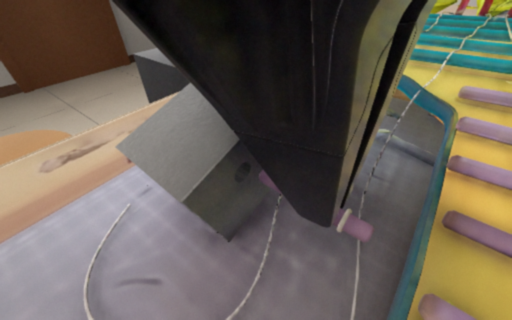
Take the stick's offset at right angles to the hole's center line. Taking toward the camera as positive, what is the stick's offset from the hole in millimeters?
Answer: -6 mm
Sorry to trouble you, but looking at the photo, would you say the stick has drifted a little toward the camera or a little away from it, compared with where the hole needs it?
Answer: away
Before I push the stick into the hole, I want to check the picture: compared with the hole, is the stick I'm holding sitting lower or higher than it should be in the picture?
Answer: higher
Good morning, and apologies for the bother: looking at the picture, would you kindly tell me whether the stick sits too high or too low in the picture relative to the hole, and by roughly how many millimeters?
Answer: Too high, by 3 mm
